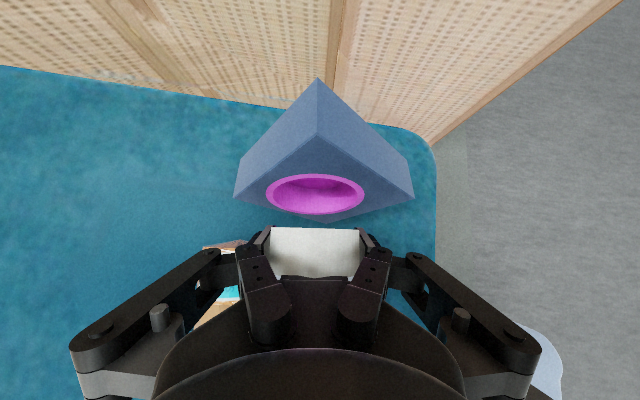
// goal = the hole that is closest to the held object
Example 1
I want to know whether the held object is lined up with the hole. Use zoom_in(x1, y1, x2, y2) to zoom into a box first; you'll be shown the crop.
zoom_in(250, 170, 390, 310)
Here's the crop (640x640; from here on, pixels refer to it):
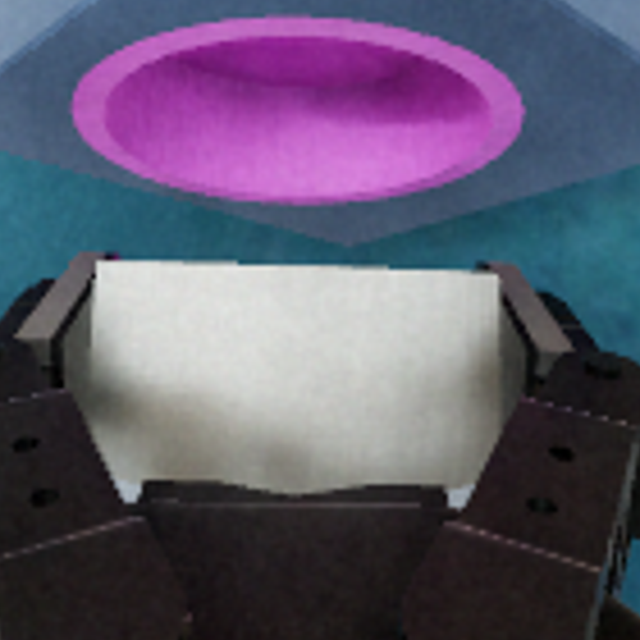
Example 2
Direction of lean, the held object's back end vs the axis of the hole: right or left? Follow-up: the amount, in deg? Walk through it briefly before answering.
Leading end at (298, 269)
30 mm back along its center line: (292, 458)
If it were straight, that would be at (296, 462)
The difference has a component of 3.6 px left
At about 6.42 px/mm, that's 3.6 / 6.42 = 0.6 mm
Its back end leans asin(0.6 / 30) = 1° that way, so its leading end points right
=> left, 1°
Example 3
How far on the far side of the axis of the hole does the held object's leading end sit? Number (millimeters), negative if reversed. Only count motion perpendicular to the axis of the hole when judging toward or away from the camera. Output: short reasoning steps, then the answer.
Leading end at (298, 269), hole at (298, 132)
Gap along the axis ≈ 22.9 mm
Pushed straight in, it lands at (300, 141)
Its miss has a component of 9.2 px farther from the camera
Scale that way ≈ 2.28 px/mm
Offset = 9.2 / 2.28 = 4.0 mm
=> 4.0
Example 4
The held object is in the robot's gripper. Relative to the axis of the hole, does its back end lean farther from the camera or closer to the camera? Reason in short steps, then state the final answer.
If it were straight, the held object would be seen about 75° from end-on
It's seen about 89° from end-on
Its back end leans 89 - 75 = 14° farther from the camera, so its leading end points closer to the camera
=> farther
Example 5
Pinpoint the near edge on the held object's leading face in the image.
(298, 266)
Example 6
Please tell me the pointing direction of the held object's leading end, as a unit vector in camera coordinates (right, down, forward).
[0.03, -0.99, 0.16]
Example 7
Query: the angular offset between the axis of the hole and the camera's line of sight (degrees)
66°
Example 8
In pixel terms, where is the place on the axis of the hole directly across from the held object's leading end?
(296, 262)
